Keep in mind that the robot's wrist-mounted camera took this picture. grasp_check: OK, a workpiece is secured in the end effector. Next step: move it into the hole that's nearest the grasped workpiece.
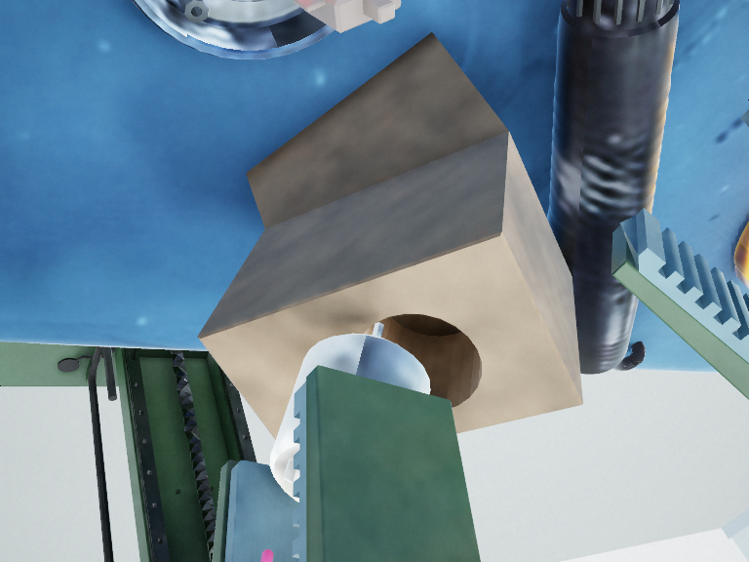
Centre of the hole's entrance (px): (417, 365)
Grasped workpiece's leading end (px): (379, 325)
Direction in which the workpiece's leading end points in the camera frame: [0.18, -0.66, 0.73]
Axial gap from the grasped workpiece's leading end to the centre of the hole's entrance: 2.1 mm
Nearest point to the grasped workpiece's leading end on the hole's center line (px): (416, 372)
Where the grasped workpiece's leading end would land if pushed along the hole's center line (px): (381, 319)
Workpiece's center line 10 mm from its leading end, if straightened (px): (369, 357)
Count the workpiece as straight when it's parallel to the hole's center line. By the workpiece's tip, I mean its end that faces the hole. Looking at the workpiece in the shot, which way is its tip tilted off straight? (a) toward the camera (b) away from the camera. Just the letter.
a
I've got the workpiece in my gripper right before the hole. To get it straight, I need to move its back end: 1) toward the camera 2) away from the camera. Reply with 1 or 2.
1
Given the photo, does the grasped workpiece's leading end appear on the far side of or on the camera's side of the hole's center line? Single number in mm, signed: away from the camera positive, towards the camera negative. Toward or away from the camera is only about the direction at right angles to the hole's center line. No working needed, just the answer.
-9.5
